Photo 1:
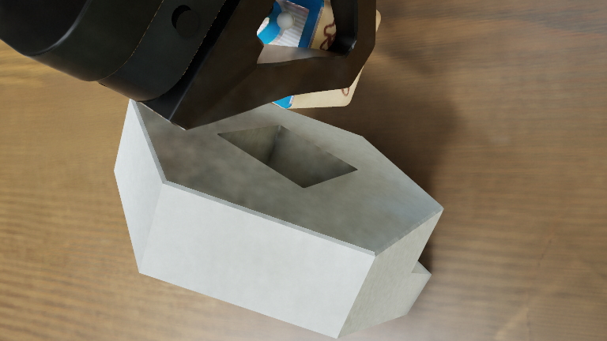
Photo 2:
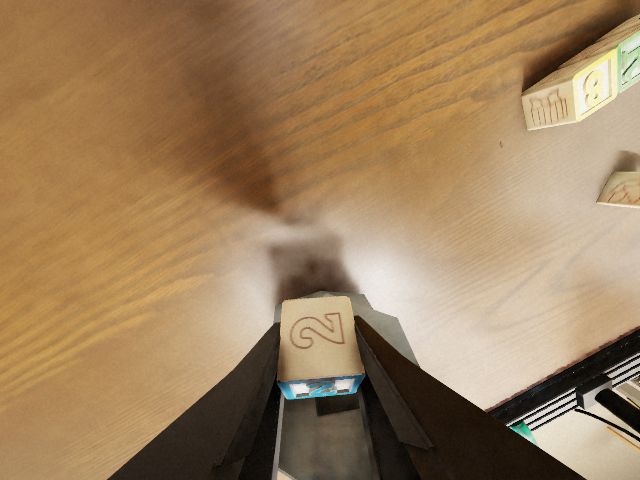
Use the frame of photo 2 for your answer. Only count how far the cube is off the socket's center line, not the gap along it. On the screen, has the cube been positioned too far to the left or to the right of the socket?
It has been positioned too far to the left.

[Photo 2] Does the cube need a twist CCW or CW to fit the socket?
It needs a 4° twist CCW.

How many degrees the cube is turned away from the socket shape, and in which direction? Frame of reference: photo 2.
4° clockwise

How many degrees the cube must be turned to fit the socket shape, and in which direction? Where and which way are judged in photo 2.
4° counterclockwise
